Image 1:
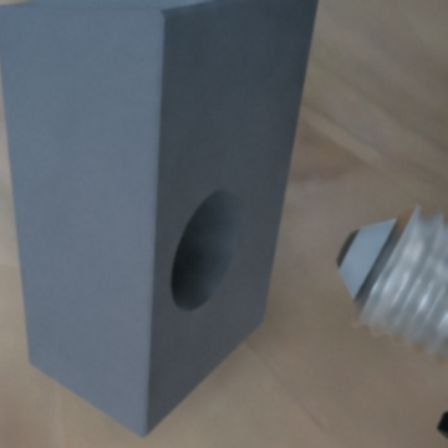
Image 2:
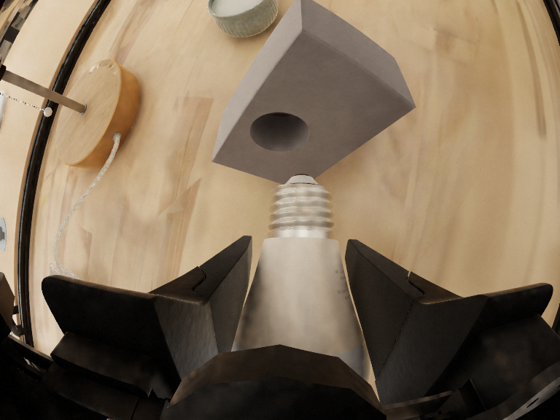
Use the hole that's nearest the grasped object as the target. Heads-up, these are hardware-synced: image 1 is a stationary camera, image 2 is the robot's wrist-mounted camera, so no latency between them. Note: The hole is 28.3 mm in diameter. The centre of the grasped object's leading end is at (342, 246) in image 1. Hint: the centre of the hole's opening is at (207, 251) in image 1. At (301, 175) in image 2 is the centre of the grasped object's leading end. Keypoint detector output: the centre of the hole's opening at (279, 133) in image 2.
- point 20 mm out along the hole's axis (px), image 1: (299, 283)
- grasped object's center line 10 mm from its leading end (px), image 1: (397, 268)
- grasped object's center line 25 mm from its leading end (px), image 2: (301, 235)
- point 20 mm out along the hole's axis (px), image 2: (277, 168)
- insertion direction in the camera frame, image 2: [0.04, -0.91, 0.41]
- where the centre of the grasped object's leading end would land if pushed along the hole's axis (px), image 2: (301, 133)
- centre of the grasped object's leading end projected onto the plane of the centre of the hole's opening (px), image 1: (230, 213)
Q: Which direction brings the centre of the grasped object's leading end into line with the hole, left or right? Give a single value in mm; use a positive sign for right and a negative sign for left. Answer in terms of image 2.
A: -10.4
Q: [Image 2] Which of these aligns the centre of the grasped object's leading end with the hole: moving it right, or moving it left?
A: left
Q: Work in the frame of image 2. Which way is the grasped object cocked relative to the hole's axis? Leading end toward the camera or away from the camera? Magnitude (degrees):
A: 12° toward
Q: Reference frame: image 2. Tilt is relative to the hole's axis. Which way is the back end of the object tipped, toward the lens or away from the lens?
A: Away from the lens
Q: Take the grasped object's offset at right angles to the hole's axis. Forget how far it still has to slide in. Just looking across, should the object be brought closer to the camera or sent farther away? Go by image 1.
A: closer
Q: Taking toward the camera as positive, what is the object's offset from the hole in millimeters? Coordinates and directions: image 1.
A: -4.5 mm
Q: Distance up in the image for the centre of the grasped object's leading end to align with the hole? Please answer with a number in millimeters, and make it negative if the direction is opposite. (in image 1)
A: -9.4
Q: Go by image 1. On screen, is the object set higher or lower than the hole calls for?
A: higher
